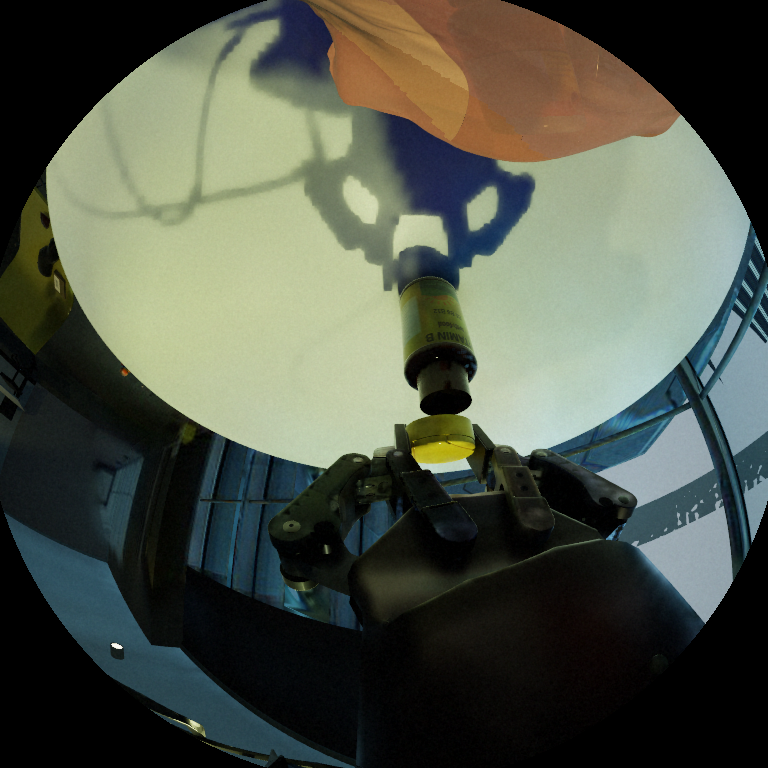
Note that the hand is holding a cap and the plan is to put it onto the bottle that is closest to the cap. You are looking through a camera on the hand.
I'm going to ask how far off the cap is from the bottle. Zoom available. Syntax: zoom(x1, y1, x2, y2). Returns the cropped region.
zoom(380, 350, 520, 490)
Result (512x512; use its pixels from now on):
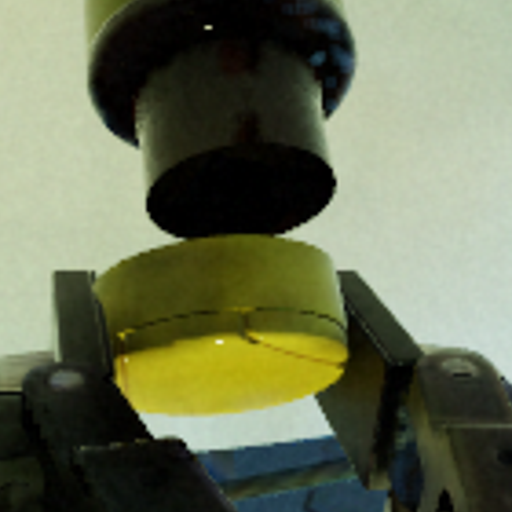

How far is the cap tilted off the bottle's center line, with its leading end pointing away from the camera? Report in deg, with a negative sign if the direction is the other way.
-5

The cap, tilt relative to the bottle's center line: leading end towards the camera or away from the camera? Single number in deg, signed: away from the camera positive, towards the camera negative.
-5
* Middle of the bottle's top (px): (241, 197)
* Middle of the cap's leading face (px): (214, 285)
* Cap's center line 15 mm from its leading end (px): (222, 375)
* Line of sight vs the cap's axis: 69°
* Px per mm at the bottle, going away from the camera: 3.1
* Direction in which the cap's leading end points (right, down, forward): [-0.01, -0.86, 0.51]
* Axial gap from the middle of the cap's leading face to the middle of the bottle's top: 15 mm
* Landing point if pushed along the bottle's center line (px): (205, 207)
